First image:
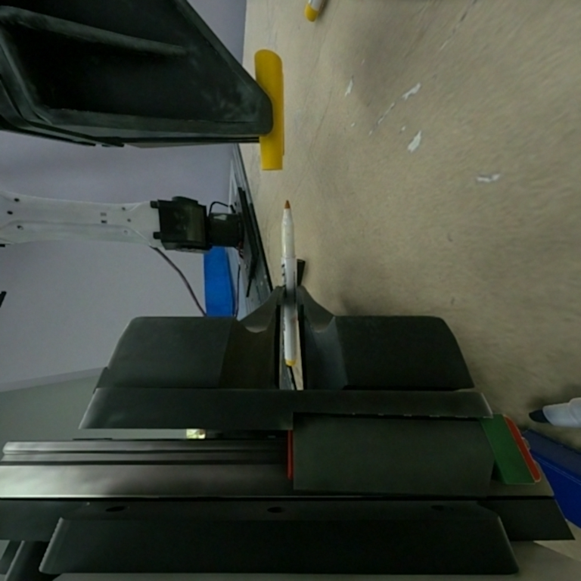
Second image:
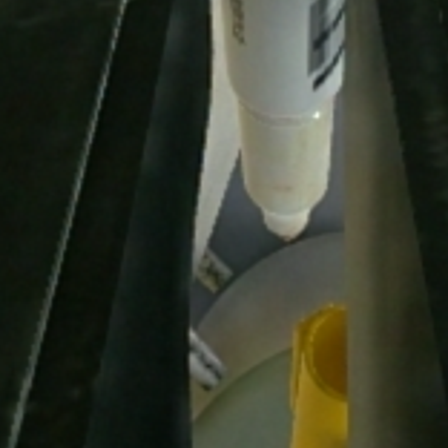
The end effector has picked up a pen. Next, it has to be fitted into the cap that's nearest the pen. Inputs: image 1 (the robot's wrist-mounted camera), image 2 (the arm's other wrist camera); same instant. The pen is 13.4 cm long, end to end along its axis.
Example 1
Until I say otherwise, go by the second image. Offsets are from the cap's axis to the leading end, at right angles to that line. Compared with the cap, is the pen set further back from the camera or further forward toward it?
Further back
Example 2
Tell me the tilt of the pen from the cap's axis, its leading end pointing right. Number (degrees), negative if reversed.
0.9
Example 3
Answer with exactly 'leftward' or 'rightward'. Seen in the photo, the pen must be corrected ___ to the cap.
rightward
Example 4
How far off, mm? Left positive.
8.0 mm
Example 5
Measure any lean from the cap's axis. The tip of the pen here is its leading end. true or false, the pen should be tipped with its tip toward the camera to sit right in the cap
false
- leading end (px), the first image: (287,199)
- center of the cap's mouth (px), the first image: (272,169)
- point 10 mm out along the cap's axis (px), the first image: (273,191)
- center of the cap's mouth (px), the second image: (355,352)
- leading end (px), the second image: (286,235)
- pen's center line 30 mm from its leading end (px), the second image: (284,88)
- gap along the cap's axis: 14.8 mm
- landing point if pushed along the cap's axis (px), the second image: (284,287)
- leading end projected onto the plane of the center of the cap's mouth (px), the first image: (286,170)
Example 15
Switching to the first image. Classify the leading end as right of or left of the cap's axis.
right
